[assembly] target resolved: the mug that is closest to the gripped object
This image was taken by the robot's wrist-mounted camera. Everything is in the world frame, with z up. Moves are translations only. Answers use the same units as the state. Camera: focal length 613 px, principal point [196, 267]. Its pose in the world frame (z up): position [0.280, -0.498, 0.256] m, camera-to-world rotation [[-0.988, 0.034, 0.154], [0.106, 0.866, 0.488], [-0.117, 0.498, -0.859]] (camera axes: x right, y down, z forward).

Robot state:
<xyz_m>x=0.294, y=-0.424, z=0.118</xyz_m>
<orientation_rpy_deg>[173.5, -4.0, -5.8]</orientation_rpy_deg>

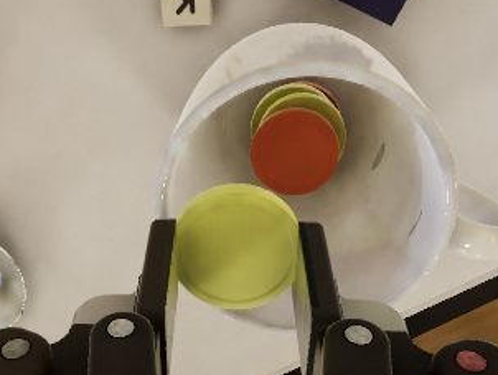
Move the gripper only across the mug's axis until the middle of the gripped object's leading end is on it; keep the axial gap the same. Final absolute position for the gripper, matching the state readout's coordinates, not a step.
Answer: x=0.277, y=-0.422, z=0.118
